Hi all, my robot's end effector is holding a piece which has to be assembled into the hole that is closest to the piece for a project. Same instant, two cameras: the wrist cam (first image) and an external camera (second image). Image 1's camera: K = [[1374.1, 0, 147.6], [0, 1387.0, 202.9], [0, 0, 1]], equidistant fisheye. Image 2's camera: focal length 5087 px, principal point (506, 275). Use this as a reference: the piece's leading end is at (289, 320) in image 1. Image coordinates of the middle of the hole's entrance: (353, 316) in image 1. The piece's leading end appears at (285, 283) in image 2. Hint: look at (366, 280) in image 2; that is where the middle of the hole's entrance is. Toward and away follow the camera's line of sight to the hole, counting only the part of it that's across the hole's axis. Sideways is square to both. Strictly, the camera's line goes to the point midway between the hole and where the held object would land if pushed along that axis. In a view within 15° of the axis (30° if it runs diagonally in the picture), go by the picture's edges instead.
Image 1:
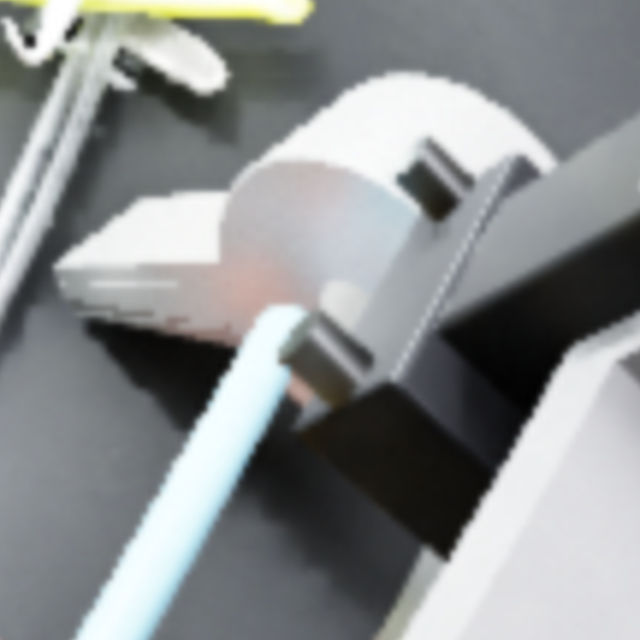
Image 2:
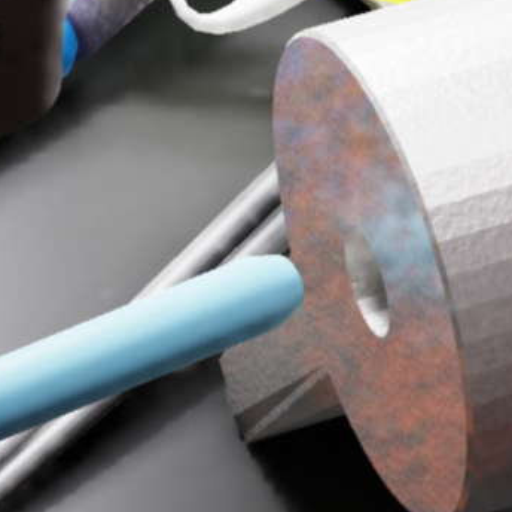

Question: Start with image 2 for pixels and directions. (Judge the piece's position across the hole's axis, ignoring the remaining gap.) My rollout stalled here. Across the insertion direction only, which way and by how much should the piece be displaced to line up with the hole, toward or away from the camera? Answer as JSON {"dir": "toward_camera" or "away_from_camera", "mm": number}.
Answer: {"dir": "toward_camera", "mm": 7.4}

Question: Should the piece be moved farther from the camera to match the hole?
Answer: No

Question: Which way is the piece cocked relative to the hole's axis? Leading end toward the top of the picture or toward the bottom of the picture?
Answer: up

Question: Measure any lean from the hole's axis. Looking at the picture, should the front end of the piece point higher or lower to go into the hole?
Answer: lower

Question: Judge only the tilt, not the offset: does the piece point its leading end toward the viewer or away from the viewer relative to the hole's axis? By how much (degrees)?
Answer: away, 16.5°

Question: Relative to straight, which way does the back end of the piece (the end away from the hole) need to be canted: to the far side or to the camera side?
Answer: Far side

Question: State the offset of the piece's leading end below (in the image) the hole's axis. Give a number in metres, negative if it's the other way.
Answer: -0.0024

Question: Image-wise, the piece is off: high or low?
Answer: High
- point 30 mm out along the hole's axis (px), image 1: (238, 422)
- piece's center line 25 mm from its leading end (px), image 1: (232, 425)
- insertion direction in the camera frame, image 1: [0.67, -0.49, 0.57]
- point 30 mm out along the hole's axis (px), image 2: (121, 352)
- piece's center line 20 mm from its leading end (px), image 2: (146, 339)
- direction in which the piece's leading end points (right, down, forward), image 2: [0.77, -0.32, 0.55]
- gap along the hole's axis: 0.0073 m
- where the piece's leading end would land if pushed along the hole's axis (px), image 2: (344, 266)
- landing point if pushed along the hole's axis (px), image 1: (316, 296)
